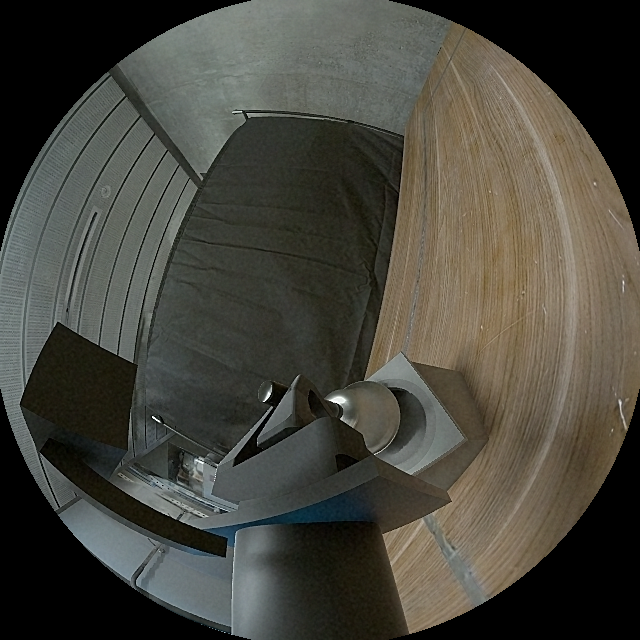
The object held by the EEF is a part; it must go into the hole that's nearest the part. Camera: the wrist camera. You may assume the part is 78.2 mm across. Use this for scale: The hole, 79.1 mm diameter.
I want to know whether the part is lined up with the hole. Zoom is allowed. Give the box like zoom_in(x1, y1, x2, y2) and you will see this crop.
zoom_in(220, 300, 460, 540)
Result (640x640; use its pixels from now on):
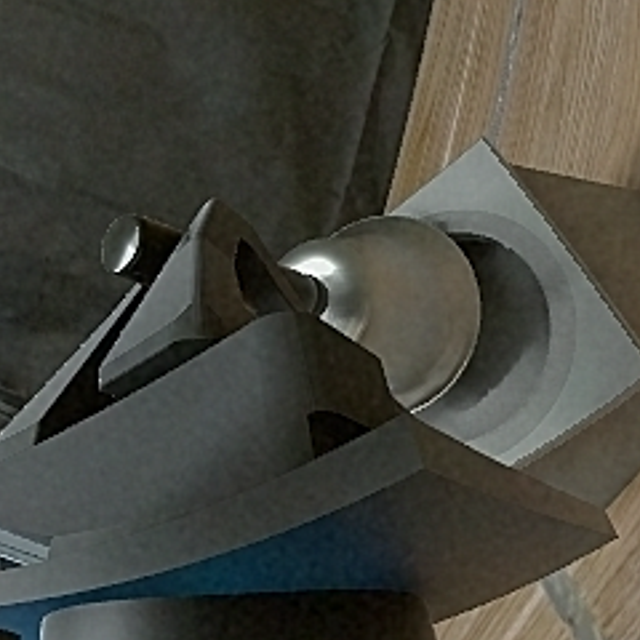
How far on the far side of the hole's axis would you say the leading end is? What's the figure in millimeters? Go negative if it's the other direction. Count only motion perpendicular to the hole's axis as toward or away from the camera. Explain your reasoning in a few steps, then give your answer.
Leading end at x=379, y=316, hole at x=442, y=337
Gap along the axis ≈ 6.4 mm
Pushed straight in, it lands at x=387, y=319
Its miss has a component of 58.3 px to the far side
Scale that way ≈ 2.39 px/mm
Offset = 58.3 / 2.39 = 24.4 mm
So: +24.4
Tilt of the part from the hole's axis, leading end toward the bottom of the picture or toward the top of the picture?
Up
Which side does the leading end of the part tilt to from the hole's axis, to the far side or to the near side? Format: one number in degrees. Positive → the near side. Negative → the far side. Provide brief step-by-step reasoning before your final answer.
Leading end at x=379, y=316
50 mm back along its center line: x=309, y=300
If it were straight, that would be at x=300, y=290
The difference has a component of 11.6 px to the near side
At about 2.6 px/mm, that's 11.6 / 2.6 = 4.5 mm
Its tail end leans asin(4.5 / 50) = 5° that way, so its leading end points to the far side
So: -5
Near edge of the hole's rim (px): x=545, y=363
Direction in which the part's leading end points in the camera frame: [0.57, 0.45, 0.69]
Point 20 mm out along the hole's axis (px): x=419, y=330
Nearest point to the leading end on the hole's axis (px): x=435, y=335
